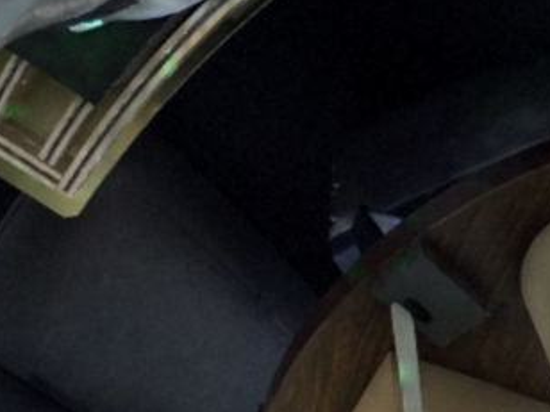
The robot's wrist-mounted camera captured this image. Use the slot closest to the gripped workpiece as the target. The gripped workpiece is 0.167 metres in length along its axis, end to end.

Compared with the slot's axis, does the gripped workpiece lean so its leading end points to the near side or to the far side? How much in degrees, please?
4° to the near side

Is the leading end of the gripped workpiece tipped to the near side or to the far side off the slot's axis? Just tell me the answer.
near side

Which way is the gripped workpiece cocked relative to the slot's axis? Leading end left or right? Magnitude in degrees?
1° right
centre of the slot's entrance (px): (417, 311)
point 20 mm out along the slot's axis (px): (422, 336)
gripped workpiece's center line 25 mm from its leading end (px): (405, 344)
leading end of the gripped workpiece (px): (401, 309)
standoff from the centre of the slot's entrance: 1.4 mm
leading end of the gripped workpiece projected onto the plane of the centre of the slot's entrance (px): (401, 307)

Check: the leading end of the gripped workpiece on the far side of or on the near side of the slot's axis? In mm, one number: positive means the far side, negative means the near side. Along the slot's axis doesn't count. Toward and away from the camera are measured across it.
-3.8
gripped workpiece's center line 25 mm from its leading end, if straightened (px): (406, 341)
